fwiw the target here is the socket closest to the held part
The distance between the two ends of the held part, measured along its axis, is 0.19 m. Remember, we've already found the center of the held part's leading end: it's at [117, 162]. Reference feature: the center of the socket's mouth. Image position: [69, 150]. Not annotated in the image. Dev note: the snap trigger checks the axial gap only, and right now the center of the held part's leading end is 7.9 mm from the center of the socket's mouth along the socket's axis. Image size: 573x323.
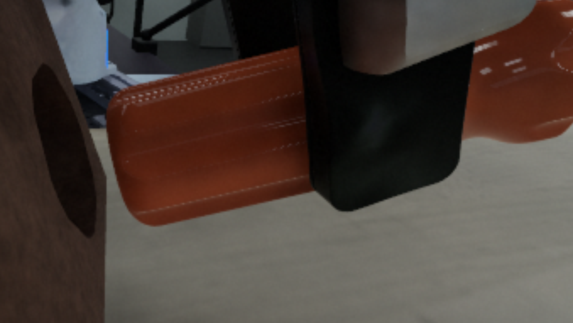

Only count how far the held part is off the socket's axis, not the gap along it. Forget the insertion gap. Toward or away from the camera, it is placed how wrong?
Too far away from the camera
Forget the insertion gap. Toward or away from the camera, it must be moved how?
Toward the camera
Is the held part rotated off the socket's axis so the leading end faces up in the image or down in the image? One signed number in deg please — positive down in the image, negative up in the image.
-2
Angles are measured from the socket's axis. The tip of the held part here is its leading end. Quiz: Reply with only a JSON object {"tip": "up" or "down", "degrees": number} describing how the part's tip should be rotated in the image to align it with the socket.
{"tip": "down", "degrees": 2}
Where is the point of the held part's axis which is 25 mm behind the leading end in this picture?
[235, 135]
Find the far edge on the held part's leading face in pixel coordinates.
[121, 159]
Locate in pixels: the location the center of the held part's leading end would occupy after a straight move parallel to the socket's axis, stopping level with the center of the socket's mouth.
[81, 172]
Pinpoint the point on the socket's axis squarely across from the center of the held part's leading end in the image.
[108, 140]
